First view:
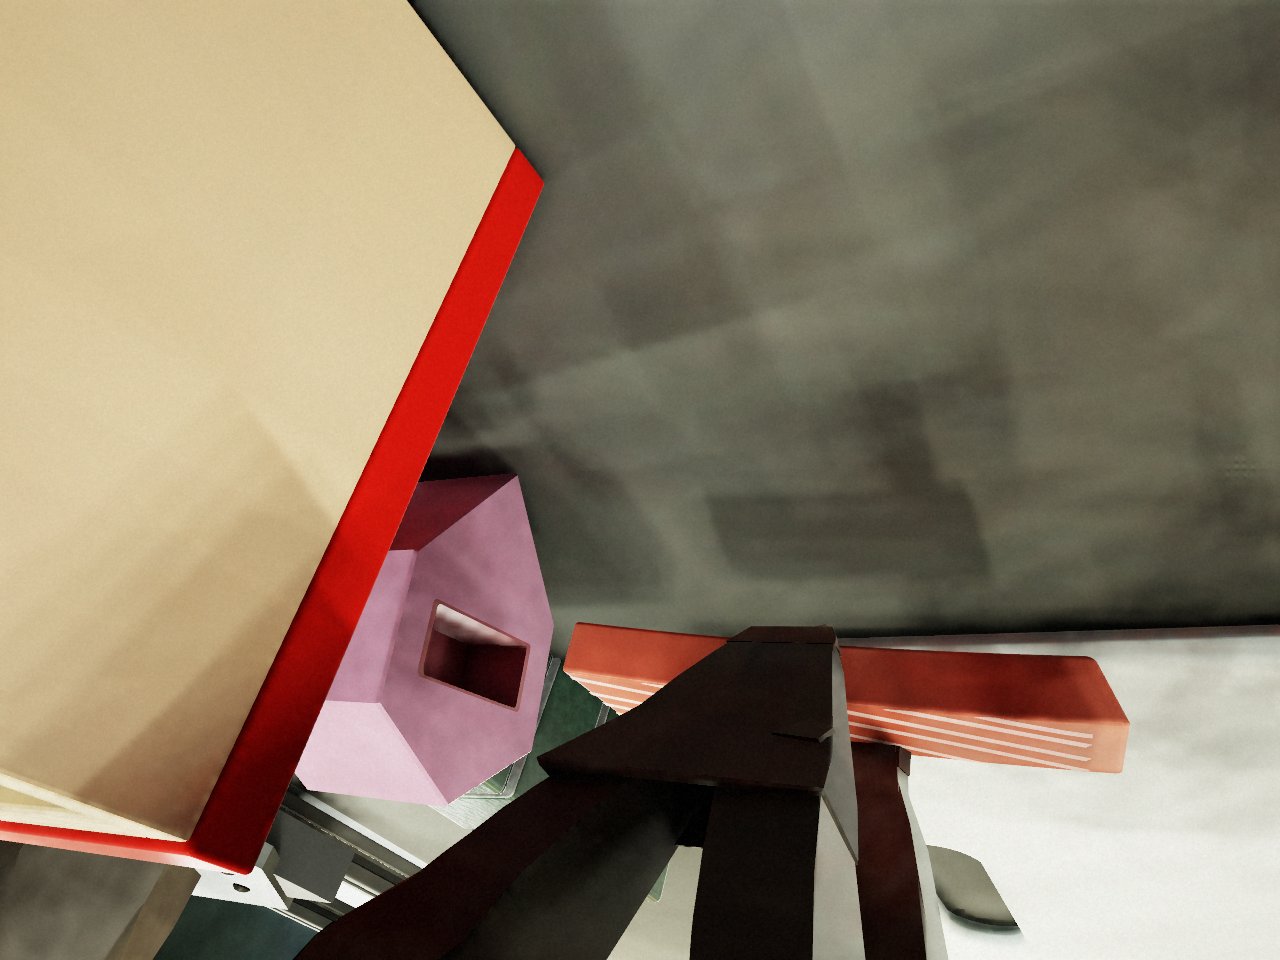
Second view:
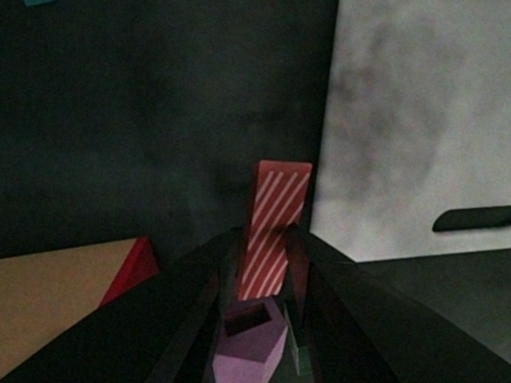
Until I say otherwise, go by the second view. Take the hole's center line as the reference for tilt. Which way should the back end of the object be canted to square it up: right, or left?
It should be canted left.
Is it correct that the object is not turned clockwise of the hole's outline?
No
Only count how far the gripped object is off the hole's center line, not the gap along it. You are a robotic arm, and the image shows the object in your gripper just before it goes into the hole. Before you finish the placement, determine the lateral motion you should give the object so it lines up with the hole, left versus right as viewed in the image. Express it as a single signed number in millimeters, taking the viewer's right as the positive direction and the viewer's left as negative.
-4.3 mm
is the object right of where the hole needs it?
yes
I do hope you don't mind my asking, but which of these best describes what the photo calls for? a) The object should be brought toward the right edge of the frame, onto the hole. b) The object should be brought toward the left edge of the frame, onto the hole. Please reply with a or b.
b
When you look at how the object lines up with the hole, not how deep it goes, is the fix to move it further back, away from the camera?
No
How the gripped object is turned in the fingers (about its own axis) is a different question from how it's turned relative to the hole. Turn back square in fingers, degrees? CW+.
+20°
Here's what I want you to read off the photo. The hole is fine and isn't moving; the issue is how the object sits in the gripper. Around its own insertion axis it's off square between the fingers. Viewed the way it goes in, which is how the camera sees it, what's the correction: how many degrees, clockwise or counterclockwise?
20 degrees clockwise
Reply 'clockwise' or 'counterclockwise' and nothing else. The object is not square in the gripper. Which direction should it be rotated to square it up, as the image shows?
clockwise
